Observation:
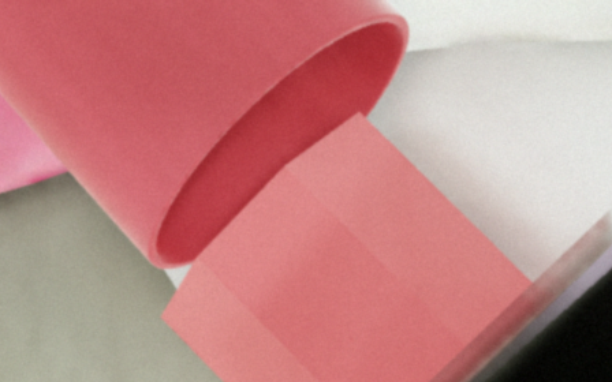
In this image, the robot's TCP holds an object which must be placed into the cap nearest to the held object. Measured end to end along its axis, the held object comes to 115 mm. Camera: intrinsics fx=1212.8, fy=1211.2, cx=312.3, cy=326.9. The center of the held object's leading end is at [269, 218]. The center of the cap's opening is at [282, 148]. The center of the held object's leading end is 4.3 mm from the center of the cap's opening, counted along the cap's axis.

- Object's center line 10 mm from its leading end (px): [342, 292]
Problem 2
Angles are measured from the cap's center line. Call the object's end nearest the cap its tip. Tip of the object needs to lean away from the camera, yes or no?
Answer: Yes
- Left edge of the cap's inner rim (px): [164, 262]
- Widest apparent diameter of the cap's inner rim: 332 px
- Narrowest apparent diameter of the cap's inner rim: 91 px
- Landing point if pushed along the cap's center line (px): [239, 187]
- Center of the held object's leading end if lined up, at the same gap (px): [312, 179]
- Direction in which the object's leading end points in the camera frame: [-0.70, -0.71, 0.08]
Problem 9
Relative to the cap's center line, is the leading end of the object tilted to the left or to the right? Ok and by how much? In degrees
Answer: Left, 1.3°
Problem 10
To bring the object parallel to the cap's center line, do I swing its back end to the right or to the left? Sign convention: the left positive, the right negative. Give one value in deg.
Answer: 1.3
